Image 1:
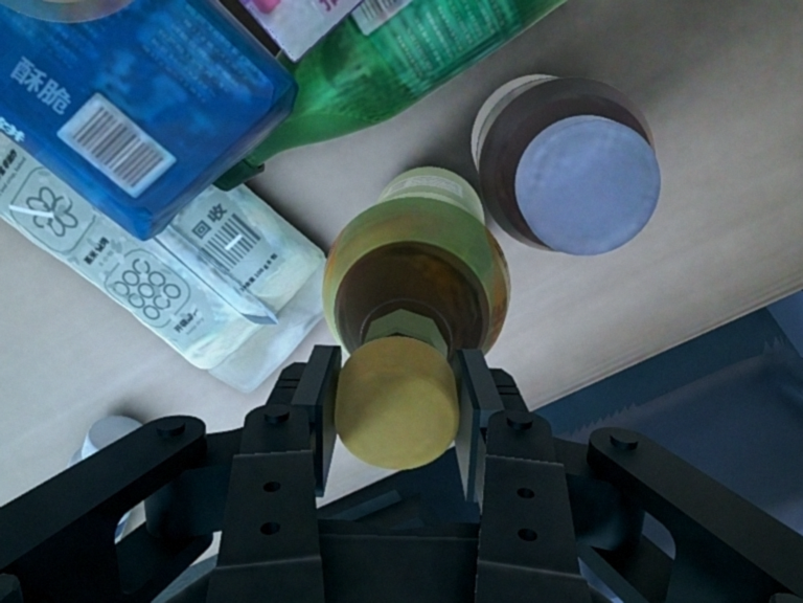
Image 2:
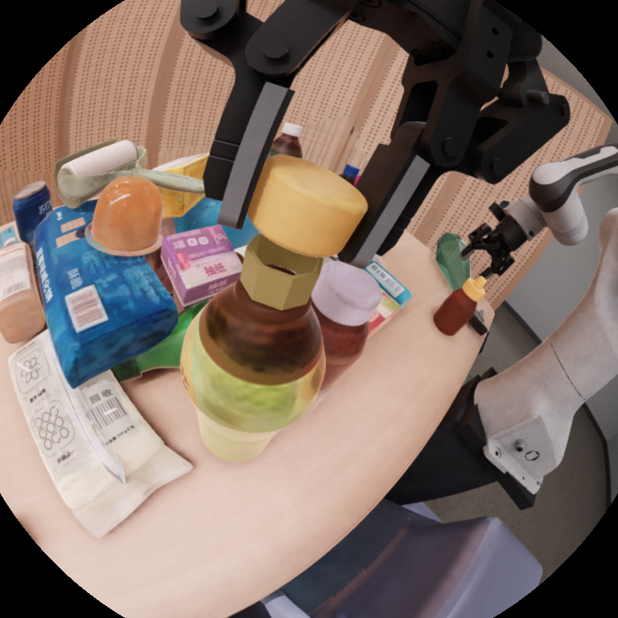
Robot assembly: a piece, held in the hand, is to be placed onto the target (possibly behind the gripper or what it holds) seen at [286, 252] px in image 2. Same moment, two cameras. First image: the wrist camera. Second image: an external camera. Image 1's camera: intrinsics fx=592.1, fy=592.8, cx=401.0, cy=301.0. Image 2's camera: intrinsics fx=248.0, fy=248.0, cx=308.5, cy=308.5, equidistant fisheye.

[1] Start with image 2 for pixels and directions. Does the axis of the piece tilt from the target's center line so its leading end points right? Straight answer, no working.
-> no
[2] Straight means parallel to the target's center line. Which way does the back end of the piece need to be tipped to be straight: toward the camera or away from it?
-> The back end needs to be tipped away from the camera.
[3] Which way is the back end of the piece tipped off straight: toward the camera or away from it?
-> The back end is tipped toward the camera.
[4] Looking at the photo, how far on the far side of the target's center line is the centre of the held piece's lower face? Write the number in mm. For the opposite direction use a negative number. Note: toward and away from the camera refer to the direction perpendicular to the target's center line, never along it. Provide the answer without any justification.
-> 0.4
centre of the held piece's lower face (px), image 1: (396, 385)
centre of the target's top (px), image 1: (400, 368)
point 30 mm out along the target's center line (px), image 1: (387, 429)
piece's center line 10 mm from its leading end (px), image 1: (396, 408)
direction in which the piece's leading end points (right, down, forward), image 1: [-0.01, -0.43, 0.90]
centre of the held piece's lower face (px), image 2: (295, 224)
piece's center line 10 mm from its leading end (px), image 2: (310, 196)
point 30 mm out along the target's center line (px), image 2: (318, 162)
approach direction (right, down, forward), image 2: [-0.32, 0.68, 0.66]
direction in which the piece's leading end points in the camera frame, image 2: [-0.42, 0.61, 0.67]
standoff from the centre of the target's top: 10.0 mm
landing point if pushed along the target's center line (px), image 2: (286, 252)
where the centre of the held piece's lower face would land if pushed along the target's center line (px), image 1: (400, 367)
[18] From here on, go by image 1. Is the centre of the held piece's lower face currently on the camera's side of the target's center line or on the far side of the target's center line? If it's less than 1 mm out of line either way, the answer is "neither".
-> neither
